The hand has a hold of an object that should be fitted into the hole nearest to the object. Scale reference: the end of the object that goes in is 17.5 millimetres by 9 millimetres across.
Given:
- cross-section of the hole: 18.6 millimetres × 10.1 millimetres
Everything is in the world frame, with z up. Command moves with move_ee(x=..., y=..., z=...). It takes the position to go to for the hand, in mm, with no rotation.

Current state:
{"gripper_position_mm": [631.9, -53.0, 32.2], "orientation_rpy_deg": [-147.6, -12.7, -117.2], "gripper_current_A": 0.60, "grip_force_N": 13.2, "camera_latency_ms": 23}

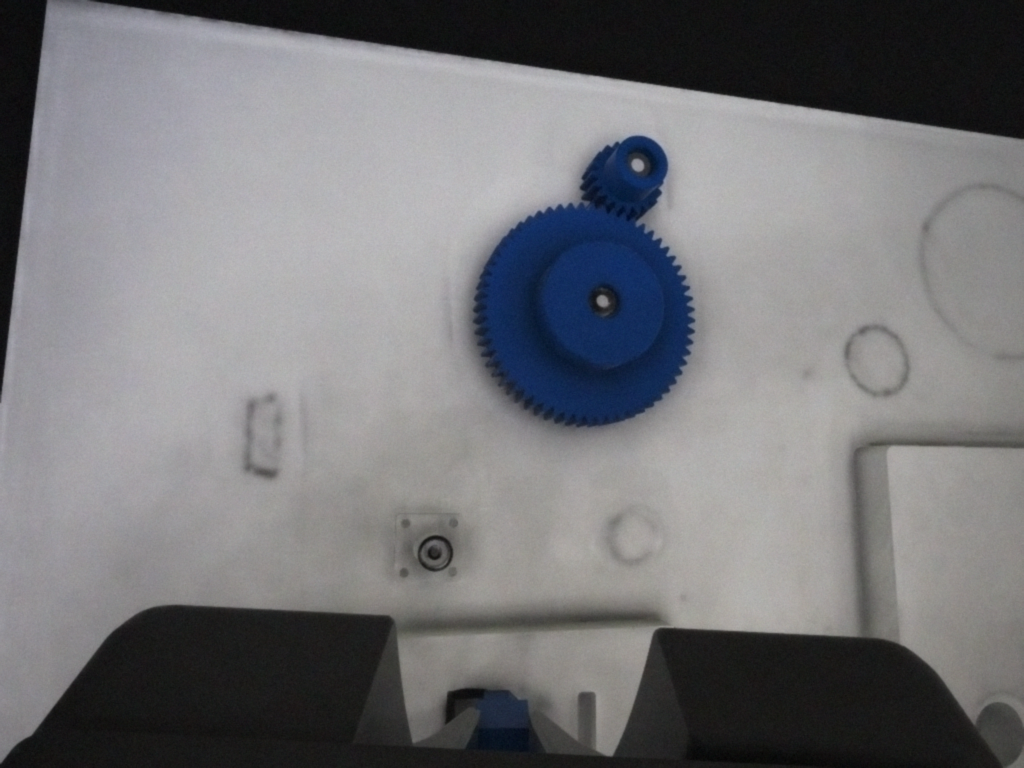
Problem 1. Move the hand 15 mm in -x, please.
move_ee(x=616.9, y=-53.0, z=32.2)
